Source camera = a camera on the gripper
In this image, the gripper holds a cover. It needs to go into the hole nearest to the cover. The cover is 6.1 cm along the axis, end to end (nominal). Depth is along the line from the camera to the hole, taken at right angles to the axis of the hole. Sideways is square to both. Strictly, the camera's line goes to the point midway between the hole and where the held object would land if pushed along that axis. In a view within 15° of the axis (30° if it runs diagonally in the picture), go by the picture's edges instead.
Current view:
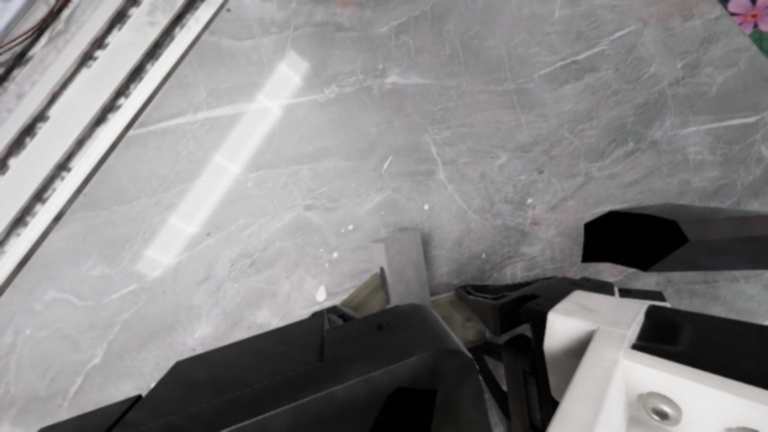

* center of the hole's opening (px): (384, 286)
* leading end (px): (383, 287)
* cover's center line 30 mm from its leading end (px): (357, 312)
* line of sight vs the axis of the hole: 56°
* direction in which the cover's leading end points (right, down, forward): [0.50, -0.27, 0.82]
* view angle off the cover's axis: 44°
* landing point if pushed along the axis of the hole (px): (384, 286)
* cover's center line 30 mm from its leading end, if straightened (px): (345, 304)
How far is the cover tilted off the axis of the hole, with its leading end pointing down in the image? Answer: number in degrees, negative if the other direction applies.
-14
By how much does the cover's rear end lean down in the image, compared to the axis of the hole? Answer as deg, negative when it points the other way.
14
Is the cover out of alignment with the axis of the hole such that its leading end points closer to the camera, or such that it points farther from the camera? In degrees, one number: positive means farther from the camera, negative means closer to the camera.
14
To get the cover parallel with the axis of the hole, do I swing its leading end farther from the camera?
no
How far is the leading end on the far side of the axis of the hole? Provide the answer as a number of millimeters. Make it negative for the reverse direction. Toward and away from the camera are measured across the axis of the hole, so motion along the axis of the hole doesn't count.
0.3
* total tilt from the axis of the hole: 19°
